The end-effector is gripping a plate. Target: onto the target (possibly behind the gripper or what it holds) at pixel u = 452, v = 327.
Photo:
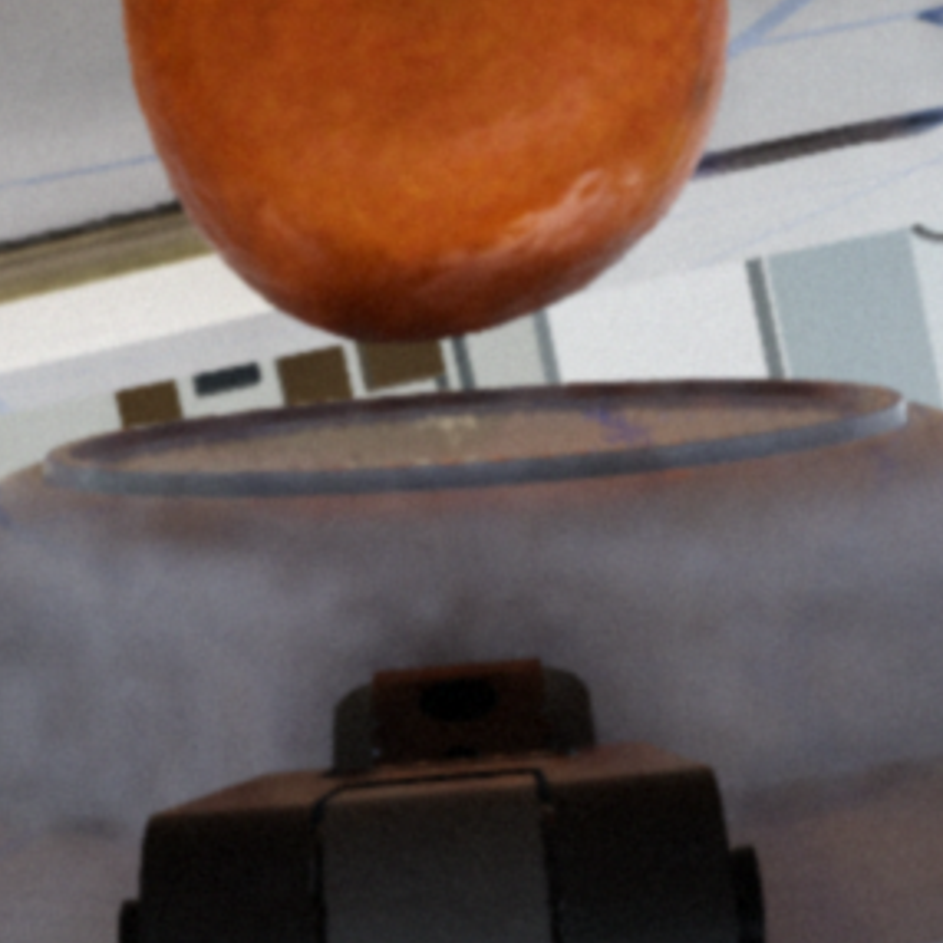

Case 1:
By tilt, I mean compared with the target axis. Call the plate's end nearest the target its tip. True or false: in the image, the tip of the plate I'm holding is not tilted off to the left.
True
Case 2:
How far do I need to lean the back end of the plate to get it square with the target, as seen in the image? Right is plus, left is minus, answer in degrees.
8.2°
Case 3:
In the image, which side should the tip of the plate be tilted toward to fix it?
Left
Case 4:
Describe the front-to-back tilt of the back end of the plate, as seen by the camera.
Leaning away from the camera
